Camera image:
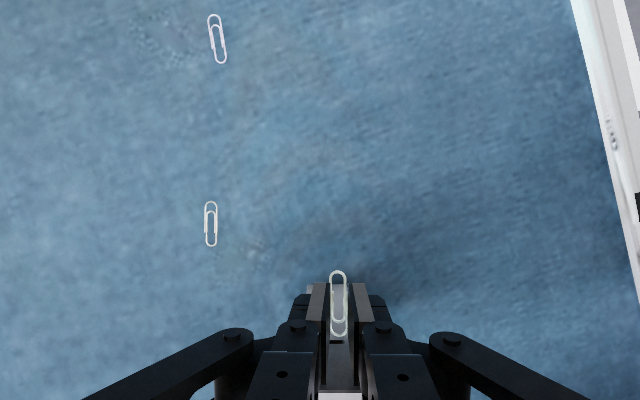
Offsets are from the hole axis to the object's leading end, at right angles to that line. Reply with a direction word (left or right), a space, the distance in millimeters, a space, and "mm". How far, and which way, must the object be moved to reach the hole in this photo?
left 3.3 mm

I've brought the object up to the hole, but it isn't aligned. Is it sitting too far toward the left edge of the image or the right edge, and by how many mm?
The right edge, 3.3 mm
